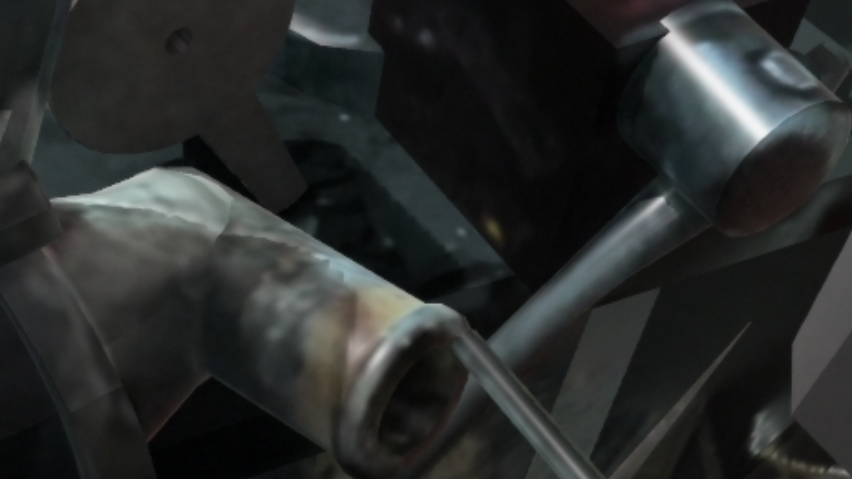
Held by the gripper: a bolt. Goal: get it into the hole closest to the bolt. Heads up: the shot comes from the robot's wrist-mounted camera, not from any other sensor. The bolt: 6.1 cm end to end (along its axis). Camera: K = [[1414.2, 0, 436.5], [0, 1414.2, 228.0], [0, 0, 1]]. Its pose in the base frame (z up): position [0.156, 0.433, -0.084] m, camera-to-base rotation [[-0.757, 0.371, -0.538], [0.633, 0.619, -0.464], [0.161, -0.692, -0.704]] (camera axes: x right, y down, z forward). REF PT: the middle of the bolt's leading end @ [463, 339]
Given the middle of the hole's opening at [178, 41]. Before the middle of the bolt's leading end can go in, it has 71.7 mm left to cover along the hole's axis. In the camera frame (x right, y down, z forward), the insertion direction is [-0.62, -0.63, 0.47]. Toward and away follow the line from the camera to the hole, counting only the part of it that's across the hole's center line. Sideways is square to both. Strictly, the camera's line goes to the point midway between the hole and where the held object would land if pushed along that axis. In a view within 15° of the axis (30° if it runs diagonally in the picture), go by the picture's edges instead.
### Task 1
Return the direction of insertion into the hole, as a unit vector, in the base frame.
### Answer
[-0.02, -1.00, 0.00]

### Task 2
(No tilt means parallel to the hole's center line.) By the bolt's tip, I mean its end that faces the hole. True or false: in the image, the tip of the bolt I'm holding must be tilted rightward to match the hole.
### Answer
False

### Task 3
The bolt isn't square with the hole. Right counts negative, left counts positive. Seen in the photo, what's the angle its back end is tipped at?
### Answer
2°

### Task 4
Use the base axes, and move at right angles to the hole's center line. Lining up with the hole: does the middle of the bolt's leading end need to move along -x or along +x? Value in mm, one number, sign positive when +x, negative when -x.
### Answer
1.1

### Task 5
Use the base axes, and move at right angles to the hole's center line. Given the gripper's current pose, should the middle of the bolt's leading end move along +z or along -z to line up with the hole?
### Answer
+z

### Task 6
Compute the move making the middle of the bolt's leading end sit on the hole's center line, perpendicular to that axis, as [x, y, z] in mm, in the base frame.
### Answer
[1.1, 0.0, 1.5]

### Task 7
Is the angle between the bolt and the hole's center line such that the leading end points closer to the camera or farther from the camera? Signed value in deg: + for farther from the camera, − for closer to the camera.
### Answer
14

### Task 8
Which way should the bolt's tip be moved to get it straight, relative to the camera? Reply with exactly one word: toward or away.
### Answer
toward

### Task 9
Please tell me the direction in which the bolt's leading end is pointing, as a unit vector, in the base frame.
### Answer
[-0.18, -0.97, -0.18]

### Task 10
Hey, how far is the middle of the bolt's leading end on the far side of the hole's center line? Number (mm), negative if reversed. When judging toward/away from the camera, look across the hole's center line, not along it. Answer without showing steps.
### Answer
1.8

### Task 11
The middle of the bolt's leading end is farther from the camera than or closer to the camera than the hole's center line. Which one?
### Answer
farther

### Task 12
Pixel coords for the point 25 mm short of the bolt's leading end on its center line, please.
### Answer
[565, 458]

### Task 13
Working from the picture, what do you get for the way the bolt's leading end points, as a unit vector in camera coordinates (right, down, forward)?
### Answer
[-0.50, -0.54, 0.67]

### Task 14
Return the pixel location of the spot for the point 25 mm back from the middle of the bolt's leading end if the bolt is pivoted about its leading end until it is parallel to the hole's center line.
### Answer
[584, 467]

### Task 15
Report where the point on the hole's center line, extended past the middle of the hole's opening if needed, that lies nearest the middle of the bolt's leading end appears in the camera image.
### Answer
[458, 336]

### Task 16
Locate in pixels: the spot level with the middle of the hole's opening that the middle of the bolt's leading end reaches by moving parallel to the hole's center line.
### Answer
[184, 46]
